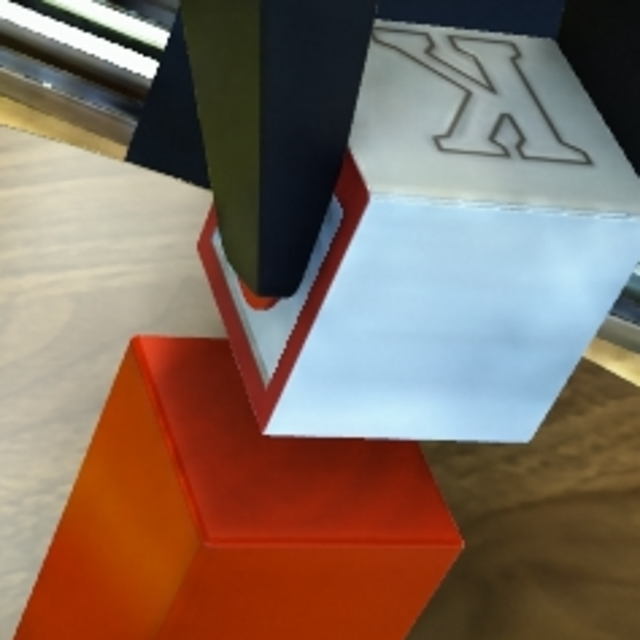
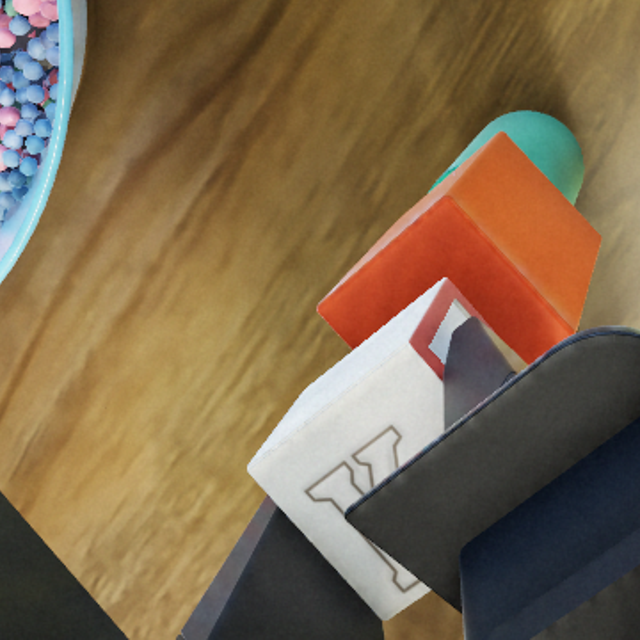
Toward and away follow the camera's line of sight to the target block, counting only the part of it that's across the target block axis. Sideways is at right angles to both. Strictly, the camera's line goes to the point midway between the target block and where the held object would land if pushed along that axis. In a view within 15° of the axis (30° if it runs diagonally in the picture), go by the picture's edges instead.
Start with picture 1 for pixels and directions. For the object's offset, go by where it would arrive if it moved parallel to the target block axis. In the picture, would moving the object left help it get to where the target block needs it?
Yes

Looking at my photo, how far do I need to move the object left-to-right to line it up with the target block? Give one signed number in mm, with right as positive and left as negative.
-1 mm

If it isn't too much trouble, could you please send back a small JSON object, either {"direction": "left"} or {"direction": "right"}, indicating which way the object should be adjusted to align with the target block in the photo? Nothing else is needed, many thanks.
{"direction": "left"}

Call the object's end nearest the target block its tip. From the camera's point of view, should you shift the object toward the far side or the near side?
The near side

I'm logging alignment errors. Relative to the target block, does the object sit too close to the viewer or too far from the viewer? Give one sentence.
It sits too far from the viewer.
